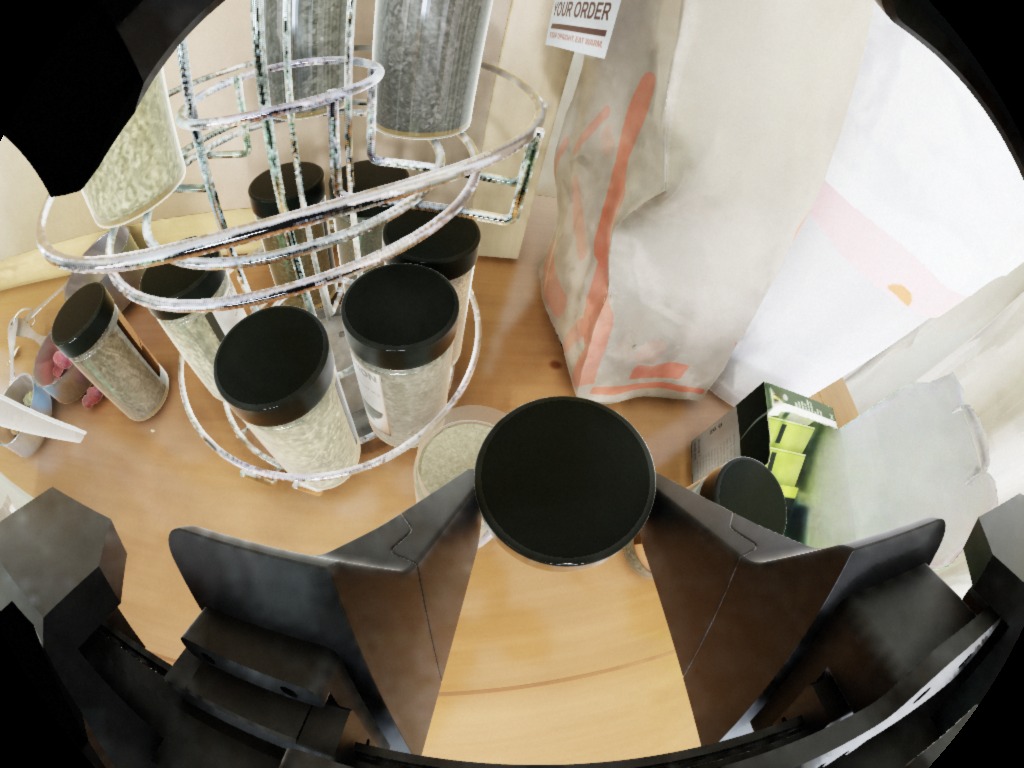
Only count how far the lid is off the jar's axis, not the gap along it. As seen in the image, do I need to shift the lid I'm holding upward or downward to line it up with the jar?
upward
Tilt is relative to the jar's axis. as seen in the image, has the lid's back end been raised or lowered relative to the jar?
it's been raised.
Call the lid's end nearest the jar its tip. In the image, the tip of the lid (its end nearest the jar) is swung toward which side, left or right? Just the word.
right
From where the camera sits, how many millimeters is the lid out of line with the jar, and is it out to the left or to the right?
20.1 mm, to the right
